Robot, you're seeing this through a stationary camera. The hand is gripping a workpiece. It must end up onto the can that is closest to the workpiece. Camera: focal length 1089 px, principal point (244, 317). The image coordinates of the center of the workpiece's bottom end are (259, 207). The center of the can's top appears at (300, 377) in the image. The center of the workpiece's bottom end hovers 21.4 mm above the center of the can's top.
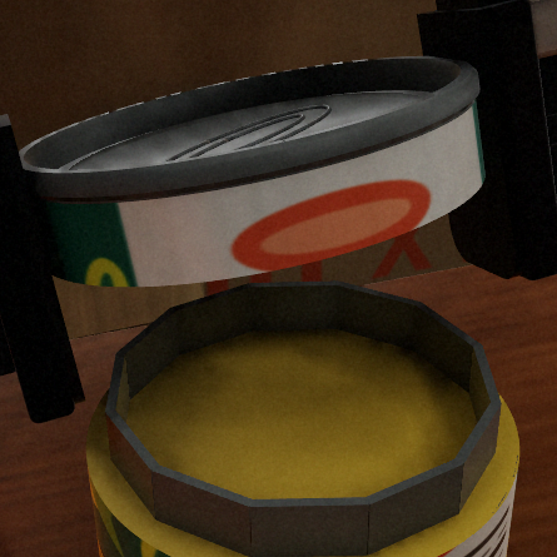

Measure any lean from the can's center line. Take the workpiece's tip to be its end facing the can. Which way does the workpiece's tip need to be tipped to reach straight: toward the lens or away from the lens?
Away from the lens, by 12°.

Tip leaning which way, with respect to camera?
Toward the camera.

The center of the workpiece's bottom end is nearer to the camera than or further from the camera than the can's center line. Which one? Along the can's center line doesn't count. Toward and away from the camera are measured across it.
further

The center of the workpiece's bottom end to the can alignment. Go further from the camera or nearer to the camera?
nearer

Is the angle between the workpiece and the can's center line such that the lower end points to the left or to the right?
right

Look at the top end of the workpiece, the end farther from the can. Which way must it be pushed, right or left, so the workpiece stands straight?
Right

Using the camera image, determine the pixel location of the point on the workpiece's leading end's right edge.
(481, 165)

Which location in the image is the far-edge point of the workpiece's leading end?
(268, 160)

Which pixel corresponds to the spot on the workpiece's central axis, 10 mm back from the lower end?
(245, 137)

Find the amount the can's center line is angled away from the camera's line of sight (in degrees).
55°

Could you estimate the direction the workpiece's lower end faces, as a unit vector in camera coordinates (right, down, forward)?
[0.19, 0.92, 0.33]

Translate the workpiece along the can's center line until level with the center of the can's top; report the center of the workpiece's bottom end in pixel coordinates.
(262, 334)

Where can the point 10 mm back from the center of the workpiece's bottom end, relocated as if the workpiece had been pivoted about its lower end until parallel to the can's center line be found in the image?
(257, 141)
